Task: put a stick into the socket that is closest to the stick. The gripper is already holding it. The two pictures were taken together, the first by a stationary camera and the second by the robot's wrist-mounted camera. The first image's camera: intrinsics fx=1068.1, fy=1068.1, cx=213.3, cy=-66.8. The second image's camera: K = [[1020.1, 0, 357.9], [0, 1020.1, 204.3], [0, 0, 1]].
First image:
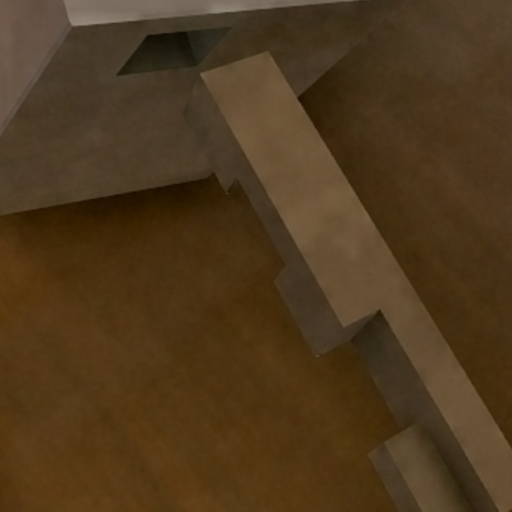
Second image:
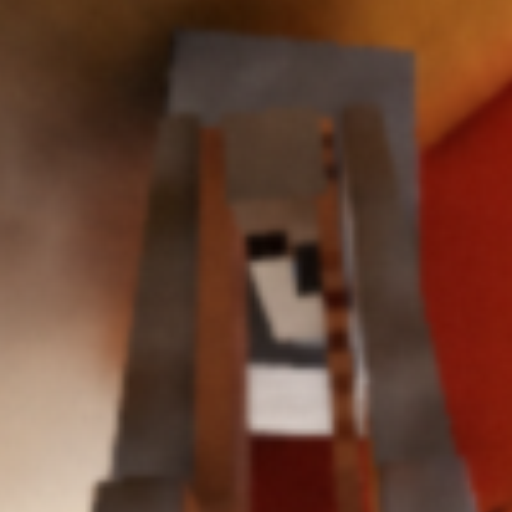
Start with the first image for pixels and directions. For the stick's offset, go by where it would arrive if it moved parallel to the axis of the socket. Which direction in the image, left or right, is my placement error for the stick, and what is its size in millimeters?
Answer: Right, 4.6 mm

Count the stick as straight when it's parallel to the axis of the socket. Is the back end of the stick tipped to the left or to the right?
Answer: right

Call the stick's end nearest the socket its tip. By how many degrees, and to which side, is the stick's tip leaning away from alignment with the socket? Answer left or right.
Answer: 11 degrees, left

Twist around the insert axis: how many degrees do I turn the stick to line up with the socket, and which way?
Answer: 7°, clockwise

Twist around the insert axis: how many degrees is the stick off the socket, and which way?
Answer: 7°, counterclockwise

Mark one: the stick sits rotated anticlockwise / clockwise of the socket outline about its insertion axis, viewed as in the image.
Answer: anticlockwise

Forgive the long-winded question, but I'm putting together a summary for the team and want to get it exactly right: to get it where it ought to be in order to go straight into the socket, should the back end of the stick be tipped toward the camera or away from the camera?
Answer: Away

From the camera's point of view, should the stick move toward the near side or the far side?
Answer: Toward the near side.

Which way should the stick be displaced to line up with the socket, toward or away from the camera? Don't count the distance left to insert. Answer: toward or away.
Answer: toward

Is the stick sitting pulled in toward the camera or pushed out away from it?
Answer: Pushed out away from the camera, 1.1 mm.
